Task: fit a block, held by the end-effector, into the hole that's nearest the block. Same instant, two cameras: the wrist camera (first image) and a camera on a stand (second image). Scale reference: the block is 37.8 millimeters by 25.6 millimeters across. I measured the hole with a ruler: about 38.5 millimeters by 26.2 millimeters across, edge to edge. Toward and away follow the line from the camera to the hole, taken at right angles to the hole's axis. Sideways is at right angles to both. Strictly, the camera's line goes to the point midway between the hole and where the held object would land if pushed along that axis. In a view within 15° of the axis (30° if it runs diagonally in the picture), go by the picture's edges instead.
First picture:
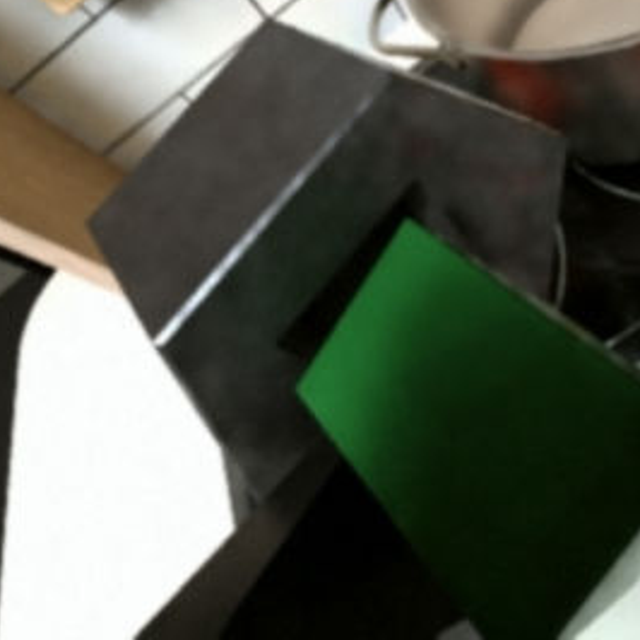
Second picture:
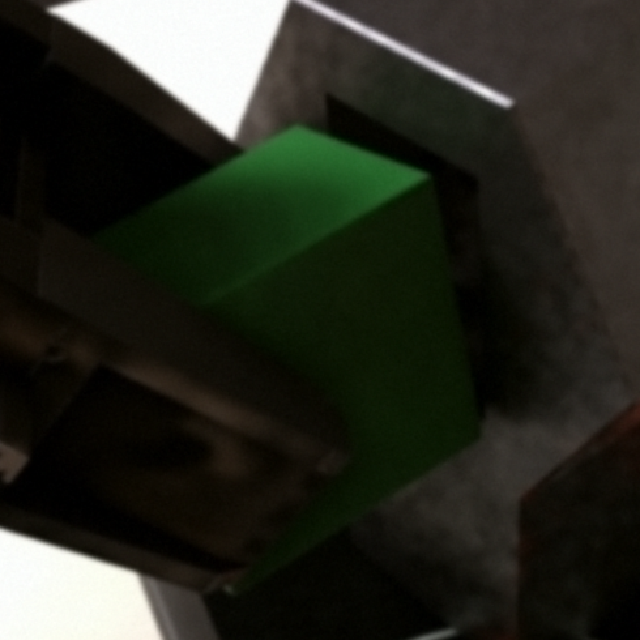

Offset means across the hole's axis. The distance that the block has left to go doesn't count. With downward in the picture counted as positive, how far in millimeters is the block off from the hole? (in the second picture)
+1.2 mm
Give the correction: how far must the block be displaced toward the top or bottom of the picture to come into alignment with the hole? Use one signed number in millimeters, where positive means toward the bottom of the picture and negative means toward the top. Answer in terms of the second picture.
-1.2 mm
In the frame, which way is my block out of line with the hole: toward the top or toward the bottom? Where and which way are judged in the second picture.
bottom
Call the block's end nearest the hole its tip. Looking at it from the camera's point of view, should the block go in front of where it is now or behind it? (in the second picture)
front
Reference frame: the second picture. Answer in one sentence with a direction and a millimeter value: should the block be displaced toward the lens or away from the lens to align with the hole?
It should be displaced 1.5 mm toward the lens.
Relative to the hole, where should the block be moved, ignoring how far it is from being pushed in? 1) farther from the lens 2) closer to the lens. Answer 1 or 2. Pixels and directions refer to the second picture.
2
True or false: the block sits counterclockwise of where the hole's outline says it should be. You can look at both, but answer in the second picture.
True.
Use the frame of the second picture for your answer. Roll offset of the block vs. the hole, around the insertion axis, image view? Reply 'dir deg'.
ccw 11
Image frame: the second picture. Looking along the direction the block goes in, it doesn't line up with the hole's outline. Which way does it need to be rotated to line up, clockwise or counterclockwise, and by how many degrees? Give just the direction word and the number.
clockwise 11
